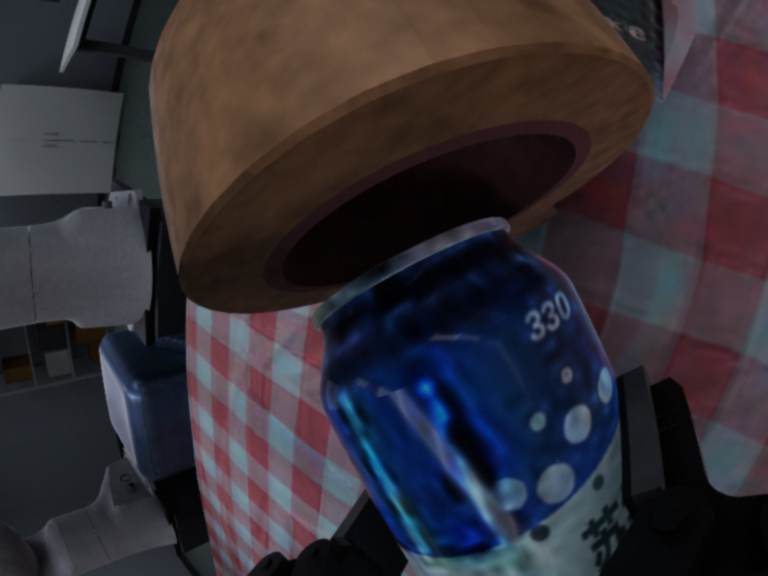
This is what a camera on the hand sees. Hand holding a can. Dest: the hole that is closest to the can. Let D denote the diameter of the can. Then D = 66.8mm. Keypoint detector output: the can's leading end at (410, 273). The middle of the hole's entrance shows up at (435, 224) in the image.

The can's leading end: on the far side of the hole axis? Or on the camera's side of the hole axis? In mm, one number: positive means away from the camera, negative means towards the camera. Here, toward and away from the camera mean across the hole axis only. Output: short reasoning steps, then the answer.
Leading end at (410, 273), hole at (435, 224)
Gap along the axis ≈ 5.9 mm
Pushed straight in, it lands at (401, 251)
Its miss has a component of 11.7 px away from the camera
Scale that way ≈ 0.97 px/mm
Offset = 11.7 / 0.97 = 12.1 mm
Answer: 12.1
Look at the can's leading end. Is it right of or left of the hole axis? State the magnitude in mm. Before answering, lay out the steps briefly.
Leading end at (410, 273), hole at (435, 224)
Gap along the axis ≈ 5.9 mm
Pushed straight in, it lands at (401, 251)
Its miss has a component of 41.6 px left
Scale that way ≈ 4.23 px/mm
Offset = 41.6 / 4.23 = 9.8 mm
Answer: left, 9.8 mm
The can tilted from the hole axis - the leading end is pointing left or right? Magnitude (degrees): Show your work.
Leading end at (410, 273)
50 mm back along its center line: (499, 449)
If it were straight, that would be at (482, 456)
The difference has a component of 17.8 px right
At about 3.97 px/mm, that's 17.8 / 3.97 = 4.5 mm
Its back end leans asin(4.5 / 50) = 5° that way, so its leading end points left
Answer: left, 5°
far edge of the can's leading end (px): (419, 283)
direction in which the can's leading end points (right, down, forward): [-0.45, -0.88, 0.15]
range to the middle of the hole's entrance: 8.5 cm
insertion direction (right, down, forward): [-0.37, -0.92, 0.15]
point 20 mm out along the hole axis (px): (471, 308)
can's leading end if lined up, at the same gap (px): (445, 249)
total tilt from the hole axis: 5°
